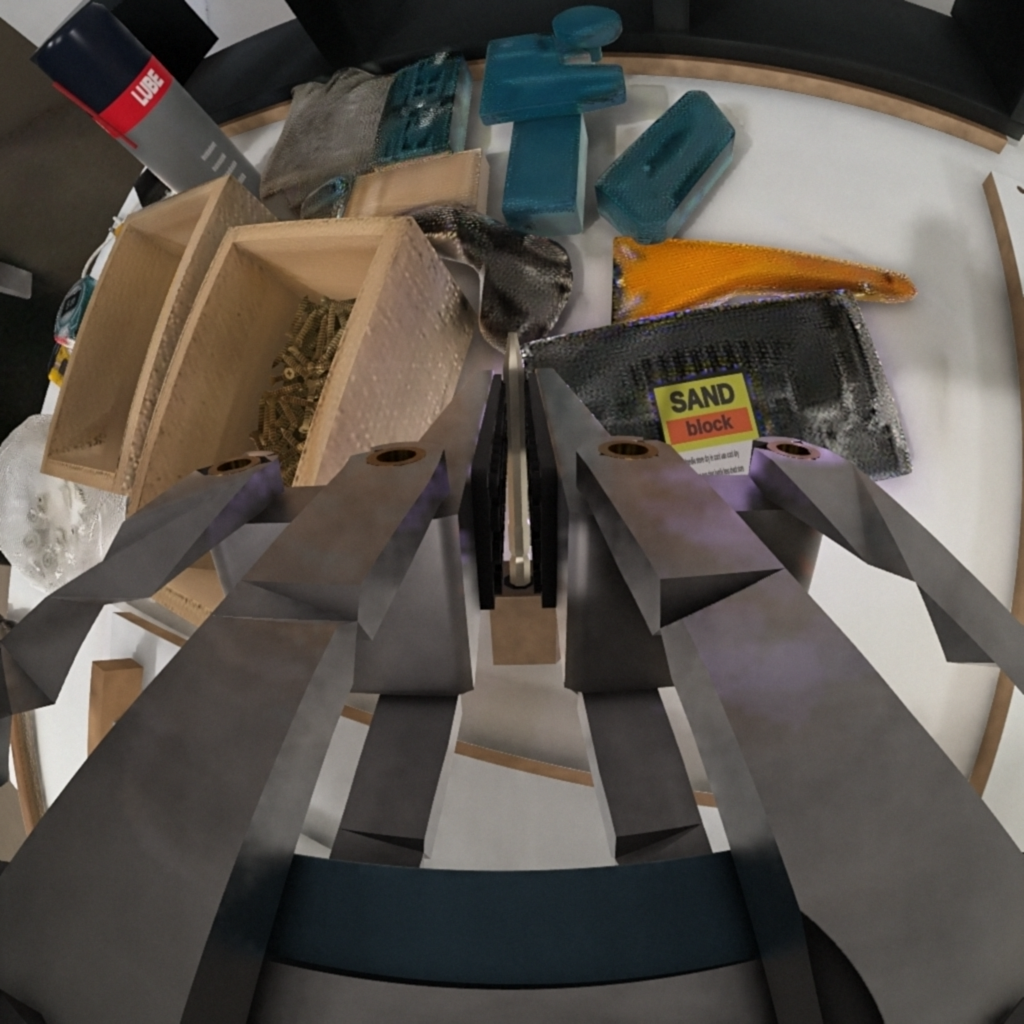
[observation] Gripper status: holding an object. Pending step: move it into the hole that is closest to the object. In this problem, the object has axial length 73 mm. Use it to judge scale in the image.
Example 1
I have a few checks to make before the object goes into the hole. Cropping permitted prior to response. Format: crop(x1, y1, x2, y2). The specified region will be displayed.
crop(410, 490, 570, 650)
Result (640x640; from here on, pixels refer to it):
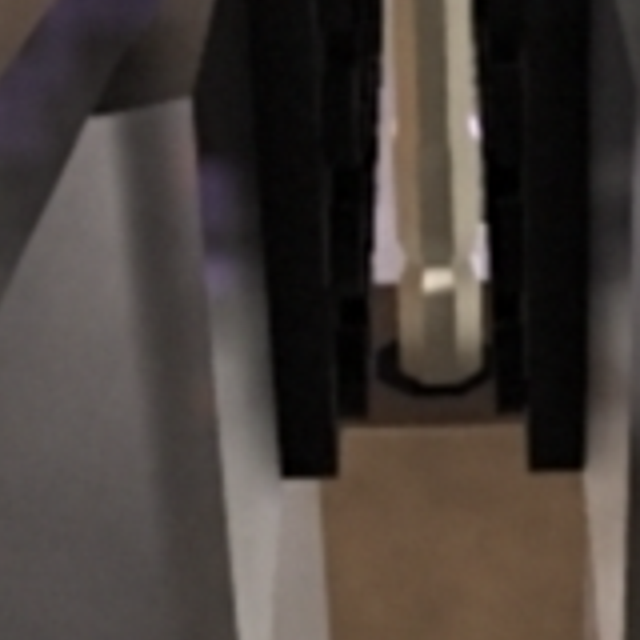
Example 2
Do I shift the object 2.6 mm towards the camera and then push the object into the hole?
No. That move goes the wrong way. Tilt the object's back end 5° away from the camera, pivoting on its leading end. Move the object 2.6 mm away from the camera. Then slide it straight in.
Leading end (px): (441, 358)
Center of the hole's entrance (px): (435, 363)
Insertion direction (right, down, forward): [0.03, 0.90, 0.44]
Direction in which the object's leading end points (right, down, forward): [0.03, 0.86, 0.52]
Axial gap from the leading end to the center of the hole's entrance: 2.1 mm
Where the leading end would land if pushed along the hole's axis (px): (441, 382)
